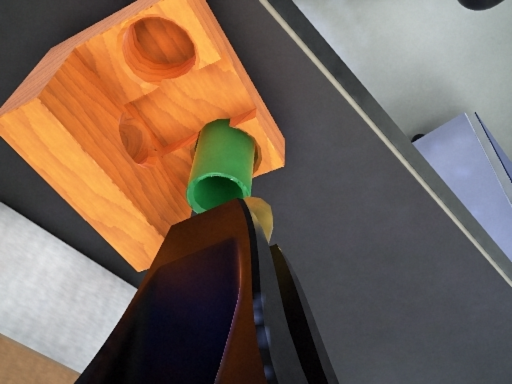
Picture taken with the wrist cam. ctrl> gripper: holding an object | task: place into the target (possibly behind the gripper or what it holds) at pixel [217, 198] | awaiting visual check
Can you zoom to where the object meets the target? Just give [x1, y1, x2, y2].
[180, 70, 440, 330]
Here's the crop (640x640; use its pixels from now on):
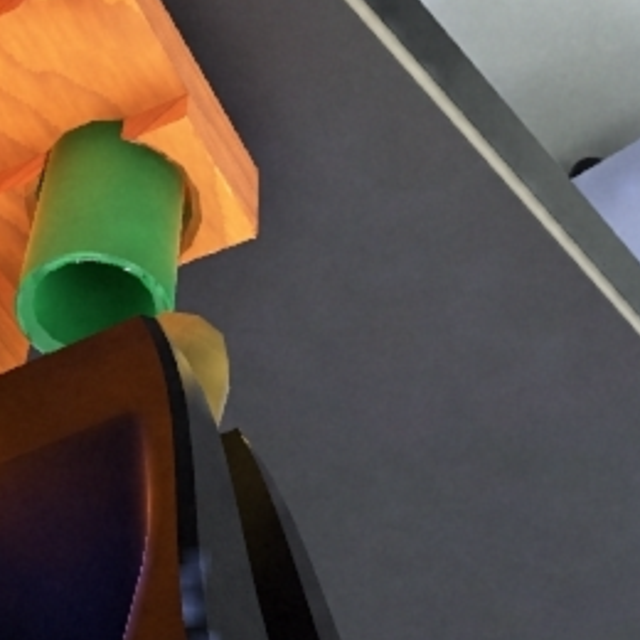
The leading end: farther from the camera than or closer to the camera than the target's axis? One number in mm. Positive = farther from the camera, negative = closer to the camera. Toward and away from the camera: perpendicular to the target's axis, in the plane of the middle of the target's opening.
-6.9
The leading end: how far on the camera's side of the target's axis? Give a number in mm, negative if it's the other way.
+6.9
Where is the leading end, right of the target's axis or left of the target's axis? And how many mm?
Right, 10.2 mm
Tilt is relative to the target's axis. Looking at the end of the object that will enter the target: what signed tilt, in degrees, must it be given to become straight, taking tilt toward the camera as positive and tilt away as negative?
-8.1°
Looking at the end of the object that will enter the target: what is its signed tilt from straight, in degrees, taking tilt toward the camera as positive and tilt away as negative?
8.1°
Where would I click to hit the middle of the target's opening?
(92, 315)
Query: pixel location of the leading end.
(185, 337)
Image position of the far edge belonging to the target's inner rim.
(88, 363)
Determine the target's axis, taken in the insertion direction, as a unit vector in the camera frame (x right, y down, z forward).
[0.05, -0.66, 0.75]
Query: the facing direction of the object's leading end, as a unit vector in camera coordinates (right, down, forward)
[0.24, -0.72, 0.65]
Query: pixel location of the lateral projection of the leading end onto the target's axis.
(83, 371)
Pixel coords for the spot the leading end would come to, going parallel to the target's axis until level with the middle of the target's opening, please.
(189, 281)
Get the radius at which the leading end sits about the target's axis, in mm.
12.3 mm
